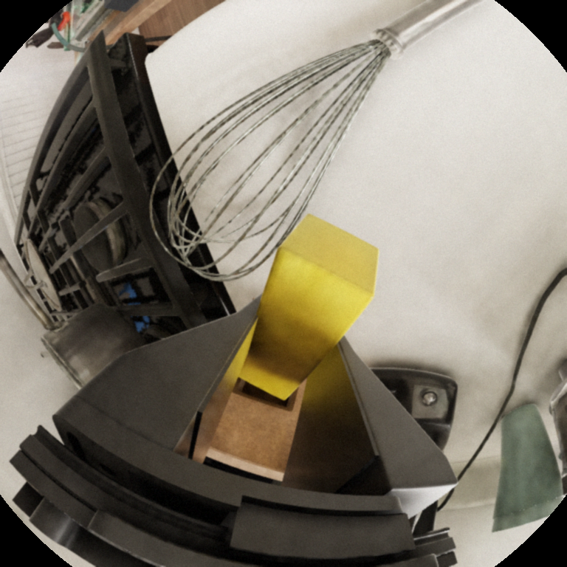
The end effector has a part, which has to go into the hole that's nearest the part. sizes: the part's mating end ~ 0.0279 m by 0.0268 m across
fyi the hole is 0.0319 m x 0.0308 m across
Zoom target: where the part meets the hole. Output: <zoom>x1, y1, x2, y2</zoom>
<zoom>60, 180, 380, 500</zoom>
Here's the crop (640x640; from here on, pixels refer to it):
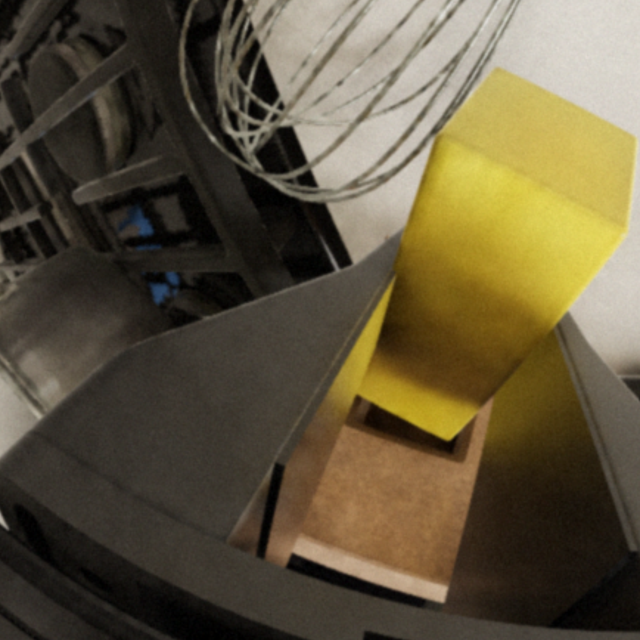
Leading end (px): [420, 378]
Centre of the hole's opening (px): [419, 397]
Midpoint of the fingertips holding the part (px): [471, 275]
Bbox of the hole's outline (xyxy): [352, 344, 480, 455]
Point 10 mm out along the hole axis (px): [424, 380]
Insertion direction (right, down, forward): [-0.18, 0.79, 0.59]
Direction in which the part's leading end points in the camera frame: [-0.28, 0.68, 0.67]
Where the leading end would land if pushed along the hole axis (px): [412, 411]

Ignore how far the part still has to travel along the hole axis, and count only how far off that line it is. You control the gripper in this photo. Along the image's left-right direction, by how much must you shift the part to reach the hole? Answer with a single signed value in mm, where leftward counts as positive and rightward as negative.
-1 mm

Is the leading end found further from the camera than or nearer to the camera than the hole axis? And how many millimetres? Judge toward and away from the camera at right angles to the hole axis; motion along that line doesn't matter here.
6 mm nearer

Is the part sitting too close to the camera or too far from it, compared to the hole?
Too close

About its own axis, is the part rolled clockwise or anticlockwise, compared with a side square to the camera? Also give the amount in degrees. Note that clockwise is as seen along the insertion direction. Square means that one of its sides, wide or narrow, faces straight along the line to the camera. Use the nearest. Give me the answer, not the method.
3° anticlockwise

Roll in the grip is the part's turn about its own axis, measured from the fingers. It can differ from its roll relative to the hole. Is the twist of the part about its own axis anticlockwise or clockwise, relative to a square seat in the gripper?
Clockwise

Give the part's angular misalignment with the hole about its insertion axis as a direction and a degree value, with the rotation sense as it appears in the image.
clockwise 6 deg

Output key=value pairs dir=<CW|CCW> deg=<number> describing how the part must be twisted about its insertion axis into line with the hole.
dir=CCW deg=6

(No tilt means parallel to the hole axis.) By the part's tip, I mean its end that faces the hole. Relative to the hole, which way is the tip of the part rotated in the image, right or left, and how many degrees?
Left, 7 degrees

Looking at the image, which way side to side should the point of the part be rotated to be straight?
Right

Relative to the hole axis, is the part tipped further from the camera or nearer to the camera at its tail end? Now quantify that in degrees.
6° nearer

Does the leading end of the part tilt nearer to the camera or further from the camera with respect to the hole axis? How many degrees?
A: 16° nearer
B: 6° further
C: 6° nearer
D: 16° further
B
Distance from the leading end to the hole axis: 6 mm
